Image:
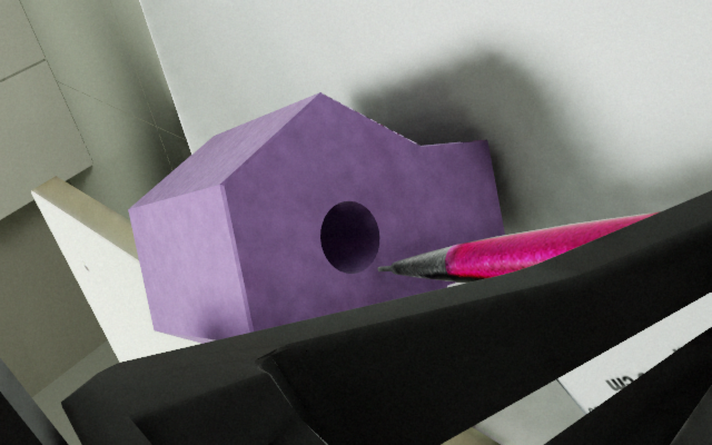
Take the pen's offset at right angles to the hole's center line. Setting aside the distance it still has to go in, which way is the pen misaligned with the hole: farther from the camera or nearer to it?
Farther
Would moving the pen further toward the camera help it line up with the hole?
Yes
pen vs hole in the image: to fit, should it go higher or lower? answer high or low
high
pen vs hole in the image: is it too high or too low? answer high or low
low
